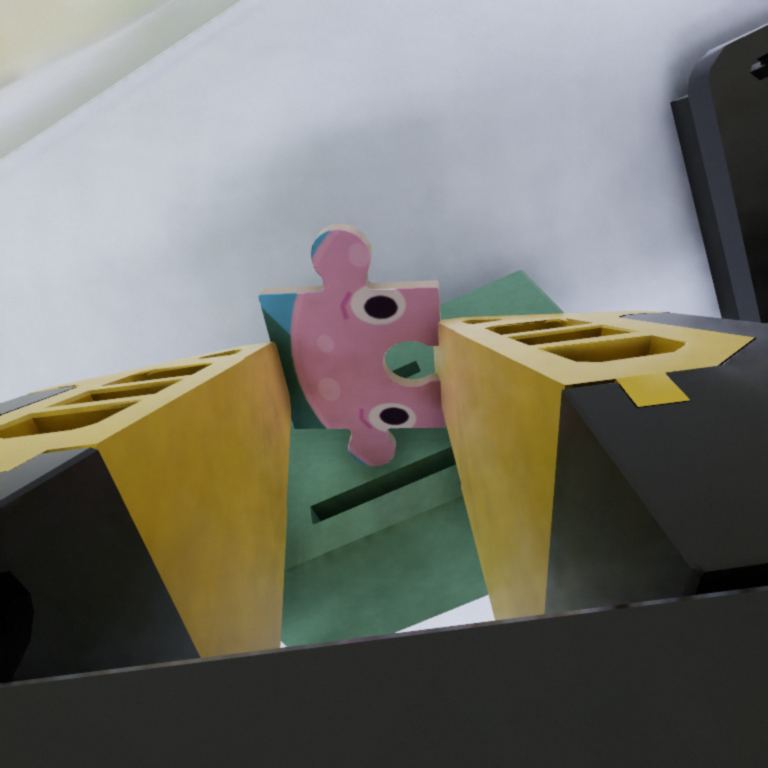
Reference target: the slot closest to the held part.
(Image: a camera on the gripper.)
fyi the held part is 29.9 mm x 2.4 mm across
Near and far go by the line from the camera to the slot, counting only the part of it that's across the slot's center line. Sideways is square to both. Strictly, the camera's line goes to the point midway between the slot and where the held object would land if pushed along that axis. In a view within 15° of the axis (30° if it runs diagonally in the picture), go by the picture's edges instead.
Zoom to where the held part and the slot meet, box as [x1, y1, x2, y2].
[150, 140, 560, 550]
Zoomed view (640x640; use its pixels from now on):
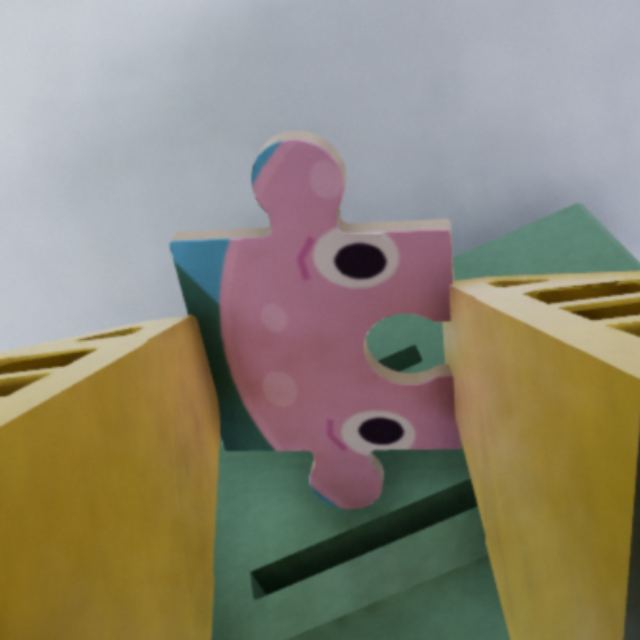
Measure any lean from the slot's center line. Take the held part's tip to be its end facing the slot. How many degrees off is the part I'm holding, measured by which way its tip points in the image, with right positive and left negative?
-14.4°
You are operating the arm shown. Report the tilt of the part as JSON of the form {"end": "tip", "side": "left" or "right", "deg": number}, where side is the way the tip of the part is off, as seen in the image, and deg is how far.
{"end": "tip", "side": "left", "deg": 14.4}
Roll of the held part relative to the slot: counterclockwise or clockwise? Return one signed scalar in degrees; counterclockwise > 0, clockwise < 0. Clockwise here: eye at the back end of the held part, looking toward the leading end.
-17.3
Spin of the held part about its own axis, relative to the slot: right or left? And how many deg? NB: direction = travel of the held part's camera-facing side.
Left, 17.3 degrees
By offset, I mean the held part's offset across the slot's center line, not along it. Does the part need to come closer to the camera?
Yes.
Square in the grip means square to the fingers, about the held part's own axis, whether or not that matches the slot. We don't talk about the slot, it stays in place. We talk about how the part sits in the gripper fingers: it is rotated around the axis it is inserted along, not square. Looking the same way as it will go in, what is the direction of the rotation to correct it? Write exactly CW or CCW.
CCW
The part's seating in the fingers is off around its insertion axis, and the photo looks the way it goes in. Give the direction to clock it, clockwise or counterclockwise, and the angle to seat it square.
counterclockwise, 10.3°
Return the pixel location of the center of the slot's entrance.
(365, 538)
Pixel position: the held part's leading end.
(350, 504)
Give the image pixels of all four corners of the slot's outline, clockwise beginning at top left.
(249, 572), (475, 476), (487, 502), (253, 601)
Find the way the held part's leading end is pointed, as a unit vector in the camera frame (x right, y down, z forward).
[0.10, 0.79, 0.60]
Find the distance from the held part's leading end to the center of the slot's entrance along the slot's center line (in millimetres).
2.5 mm
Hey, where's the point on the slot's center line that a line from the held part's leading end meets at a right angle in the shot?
(358, 526)
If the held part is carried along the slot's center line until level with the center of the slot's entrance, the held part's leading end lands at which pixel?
(357, 515)
